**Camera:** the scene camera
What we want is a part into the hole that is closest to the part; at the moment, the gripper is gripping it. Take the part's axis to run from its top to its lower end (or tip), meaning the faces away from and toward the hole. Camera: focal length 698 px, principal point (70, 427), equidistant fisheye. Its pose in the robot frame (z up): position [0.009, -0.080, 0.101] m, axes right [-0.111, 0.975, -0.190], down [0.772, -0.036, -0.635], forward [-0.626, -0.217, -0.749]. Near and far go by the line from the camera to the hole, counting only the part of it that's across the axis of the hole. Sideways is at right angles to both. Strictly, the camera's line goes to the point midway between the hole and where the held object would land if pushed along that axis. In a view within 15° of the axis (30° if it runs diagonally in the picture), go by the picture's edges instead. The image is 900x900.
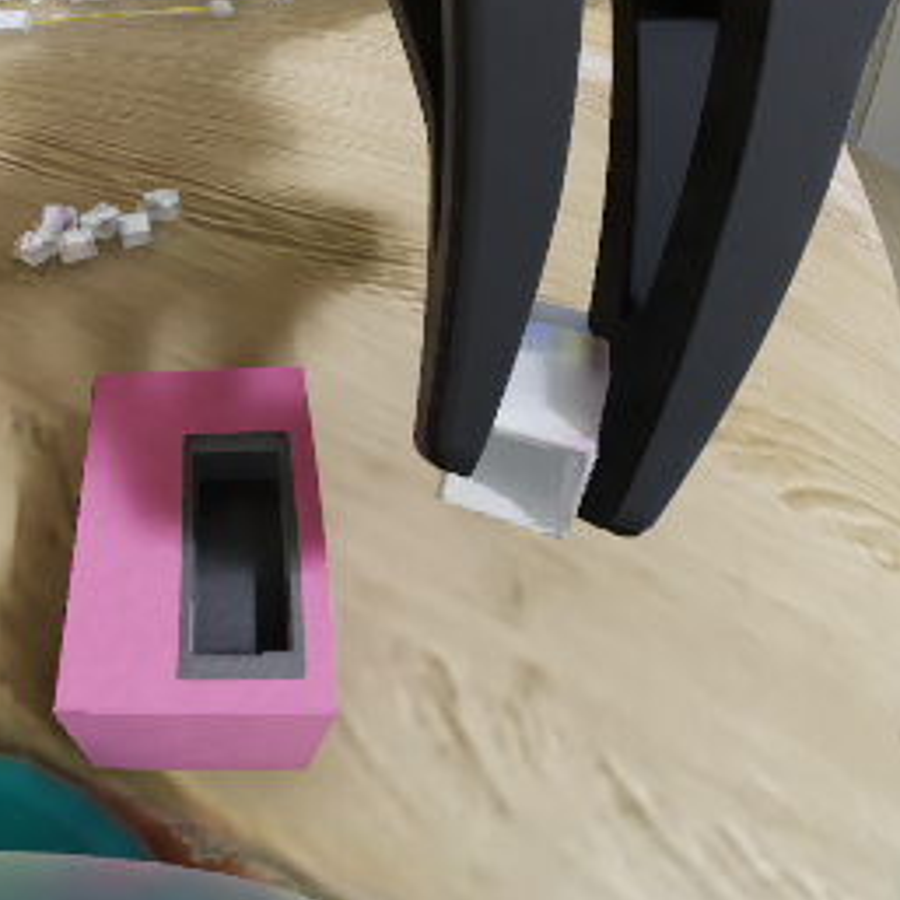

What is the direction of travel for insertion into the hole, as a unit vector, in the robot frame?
[0.00, 0.00, -1.00]
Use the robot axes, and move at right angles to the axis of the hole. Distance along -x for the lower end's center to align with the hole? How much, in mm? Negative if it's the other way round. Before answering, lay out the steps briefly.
Move right ≈ -24.6 mm, along [0.34, 0.94, 0.00]
Move farther from the camera ≈ -2.3 mm, along [-0.94, 0.34, 0.00]
x: -24.6 × 0.34 + -2.3 × -0.94 = -6.2 mm
Answer: 6.2
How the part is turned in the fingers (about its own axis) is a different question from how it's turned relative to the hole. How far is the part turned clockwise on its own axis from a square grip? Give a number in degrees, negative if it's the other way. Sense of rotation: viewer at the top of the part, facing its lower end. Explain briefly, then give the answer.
Across its lower end, its midline runs from (468, 415) to (578, 447)
Square in the fingers, that would run from (467, 420) to (577, 443)
So it's rolled about 8° clockwise
Answer: 8
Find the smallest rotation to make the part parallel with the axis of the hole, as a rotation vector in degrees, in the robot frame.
[2, 18, 0]
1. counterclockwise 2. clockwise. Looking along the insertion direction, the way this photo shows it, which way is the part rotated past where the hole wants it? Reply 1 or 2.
2
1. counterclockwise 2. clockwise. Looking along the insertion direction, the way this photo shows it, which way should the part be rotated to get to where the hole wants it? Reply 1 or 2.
1
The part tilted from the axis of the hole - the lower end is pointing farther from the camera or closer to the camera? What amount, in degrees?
17° closer
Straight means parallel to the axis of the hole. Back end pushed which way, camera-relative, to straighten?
Toward the camera.
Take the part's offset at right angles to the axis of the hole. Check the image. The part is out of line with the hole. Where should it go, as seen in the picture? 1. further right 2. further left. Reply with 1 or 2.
2
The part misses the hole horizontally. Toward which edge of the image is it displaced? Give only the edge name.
right
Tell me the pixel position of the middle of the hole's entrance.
(240, 544)
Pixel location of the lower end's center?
(523, 431)
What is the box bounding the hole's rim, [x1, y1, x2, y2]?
[189, 449, 293, 654]
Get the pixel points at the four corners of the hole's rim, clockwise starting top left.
(193, 452), (280, 449), (293, 652), (189, 654)
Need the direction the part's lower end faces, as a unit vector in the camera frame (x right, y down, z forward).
[0.11, 0.84, 0.53]
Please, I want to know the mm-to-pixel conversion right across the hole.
8.4
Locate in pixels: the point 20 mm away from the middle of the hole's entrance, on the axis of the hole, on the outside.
(241, 436)
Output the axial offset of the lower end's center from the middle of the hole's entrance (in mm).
27.0
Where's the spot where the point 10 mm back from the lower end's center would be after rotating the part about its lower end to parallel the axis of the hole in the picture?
(559, 344)
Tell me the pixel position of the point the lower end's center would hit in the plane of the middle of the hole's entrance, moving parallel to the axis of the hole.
(447, 583)
